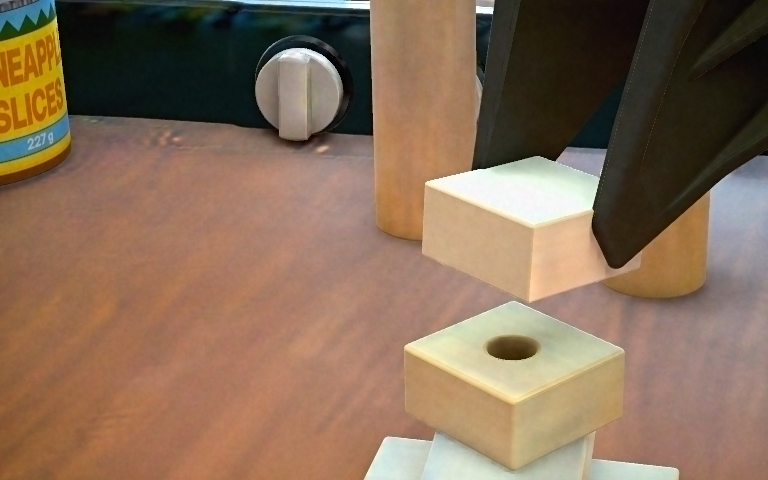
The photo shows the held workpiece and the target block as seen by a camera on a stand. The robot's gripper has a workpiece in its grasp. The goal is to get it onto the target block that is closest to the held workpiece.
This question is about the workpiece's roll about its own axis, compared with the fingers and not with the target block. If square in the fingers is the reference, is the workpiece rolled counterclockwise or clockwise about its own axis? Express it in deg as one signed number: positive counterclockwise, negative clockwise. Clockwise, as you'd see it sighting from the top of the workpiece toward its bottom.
-2
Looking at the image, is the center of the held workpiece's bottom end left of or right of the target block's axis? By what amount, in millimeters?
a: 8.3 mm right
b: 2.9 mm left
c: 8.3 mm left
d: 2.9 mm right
d
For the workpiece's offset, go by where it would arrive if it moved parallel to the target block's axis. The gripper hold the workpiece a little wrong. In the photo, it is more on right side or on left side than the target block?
Right side
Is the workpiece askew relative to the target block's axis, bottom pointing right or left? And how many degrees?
left, 3°
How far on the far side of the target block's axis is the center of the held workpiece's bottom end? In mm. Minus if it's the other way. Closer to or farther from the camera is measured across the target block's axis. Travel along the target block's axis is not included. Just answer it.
+2.7
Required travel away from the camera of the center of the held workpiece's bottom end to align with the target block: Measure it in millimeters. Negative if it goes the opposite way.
-2.7
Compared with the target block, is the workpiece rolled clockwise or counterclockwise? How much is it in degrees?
clockwise, 1°
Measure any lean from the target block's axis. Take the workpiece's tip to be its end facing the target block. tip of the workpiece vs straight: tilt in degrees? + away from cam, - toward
-3°
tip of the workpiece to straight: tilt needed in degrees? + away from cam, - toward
+3°
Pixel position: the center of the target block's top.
(514, 346)
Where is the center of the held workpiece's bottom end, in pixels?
(530, 261)
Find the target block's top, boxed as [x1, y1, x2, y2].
[400, 298, 629, 402]
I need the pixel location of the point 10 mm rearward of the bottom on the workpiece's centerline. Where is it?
(534, 211)
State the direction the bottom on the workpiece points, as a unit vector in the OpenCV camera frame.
[-0.03, 0.94, 0.35]
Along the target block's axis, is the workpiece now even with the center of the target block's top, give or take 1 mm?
no
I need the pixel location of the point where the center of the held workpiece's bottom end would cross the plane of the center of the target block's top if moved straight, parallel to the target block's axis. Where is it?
(529, 340)
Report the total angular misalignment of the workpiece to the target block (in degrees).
4°
